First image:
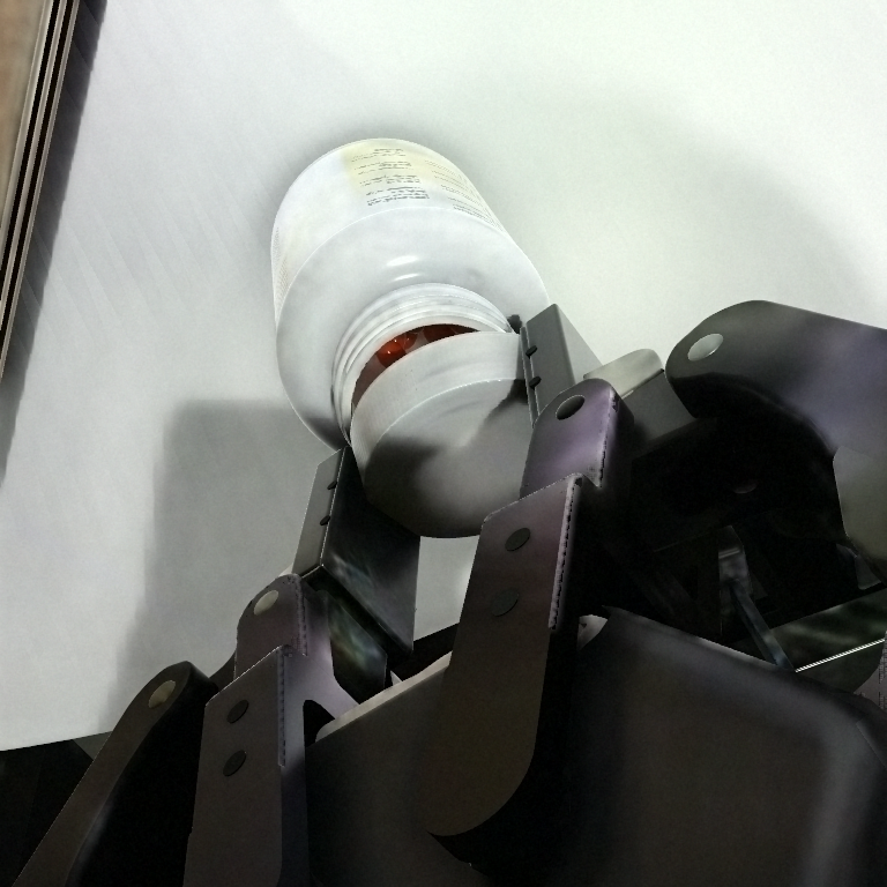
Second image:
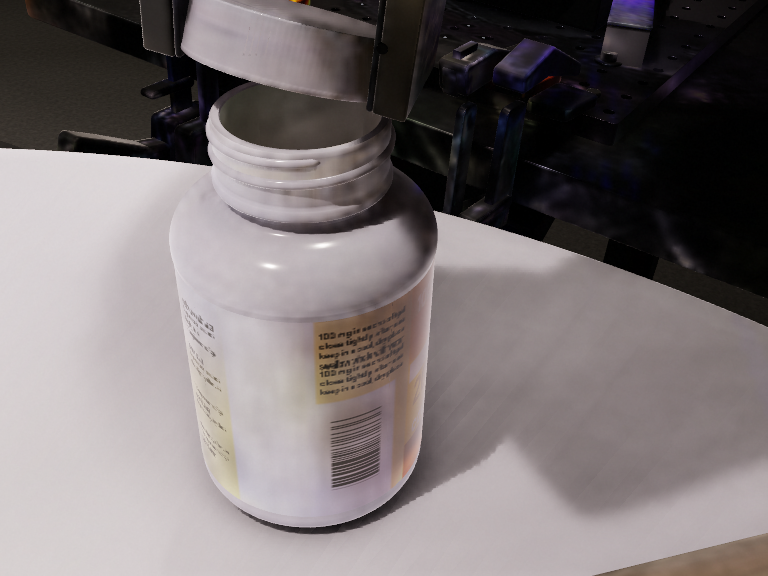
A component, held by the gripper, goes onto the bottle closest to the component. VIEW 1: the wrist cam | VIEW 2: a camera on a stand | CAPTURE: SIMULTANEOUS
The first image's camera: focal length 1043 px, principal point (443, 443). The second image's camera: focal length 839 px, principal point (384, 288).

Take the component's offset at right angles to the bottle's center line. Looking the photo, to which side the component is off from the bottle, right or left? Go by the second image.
Left

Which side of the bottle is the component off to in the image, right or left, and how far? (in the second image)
Left, 2.3 mm

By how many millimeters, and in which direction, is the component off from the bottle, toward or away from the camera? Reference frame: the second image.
2.5 mm away from the camera

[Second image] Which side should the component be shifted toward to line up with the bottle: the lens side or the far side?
the lens side

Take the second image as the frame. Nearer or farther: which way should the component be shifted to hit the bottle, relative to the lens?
Nearer

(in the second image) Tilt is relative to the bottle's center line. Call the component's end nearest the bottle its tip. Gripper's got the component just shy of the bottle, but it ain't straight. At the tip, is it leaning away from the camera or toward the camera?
Toward

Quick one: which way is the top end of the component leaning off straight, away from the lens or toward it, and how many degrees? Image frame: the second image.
Away from the lens, 14°

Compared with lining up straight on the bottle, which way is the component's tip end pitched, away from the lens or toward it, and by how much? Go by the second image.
Toward the lens, 14°

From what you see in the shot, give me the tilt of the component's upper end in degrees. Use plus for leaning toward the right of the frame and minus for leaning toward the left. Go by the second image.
14°
